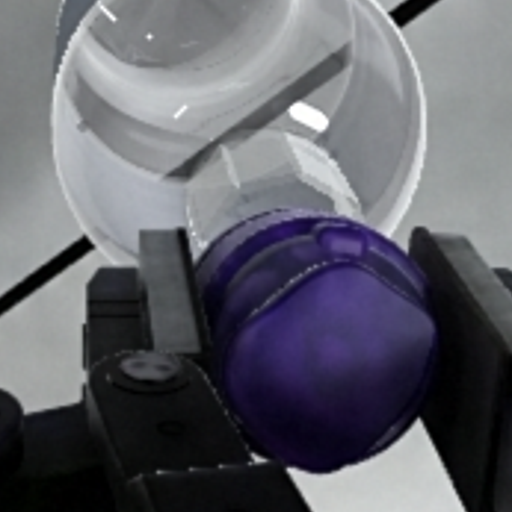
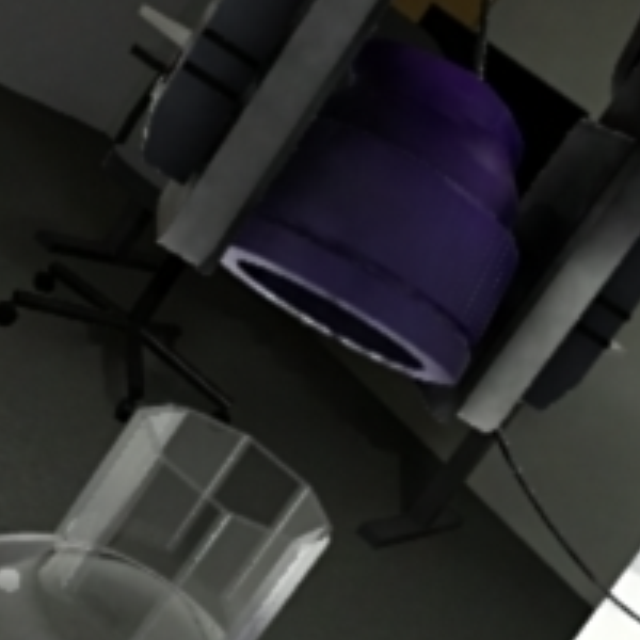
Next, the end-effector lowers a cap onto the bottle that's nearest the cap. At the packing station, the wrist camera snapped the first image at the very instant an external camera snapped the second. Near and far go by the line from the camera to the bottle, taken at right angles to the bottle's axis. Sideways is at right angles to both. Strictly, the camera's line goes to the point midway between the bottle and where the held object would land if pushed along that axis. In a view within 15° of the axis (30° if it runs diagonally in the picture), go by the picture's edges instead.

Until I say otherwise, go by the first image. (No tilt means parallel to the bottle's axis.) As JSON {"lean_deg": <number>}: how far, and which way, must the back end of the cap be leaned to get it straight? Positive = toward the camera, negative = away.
{"lean_deg": -18}
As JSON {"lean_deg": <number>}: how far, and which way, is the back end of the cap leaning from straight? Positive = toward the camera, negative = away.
{"lean_deg": 18}
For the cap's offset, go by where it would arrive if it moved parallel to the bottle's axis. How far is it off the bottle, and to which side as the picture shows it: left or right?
2.0 mm to the left
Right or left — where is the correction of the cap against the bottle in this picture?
Right
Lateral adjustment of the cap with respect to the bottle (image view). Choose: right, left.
Right
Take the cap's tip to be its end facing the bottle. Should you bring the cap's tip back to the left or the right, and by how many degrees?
The right, 6°
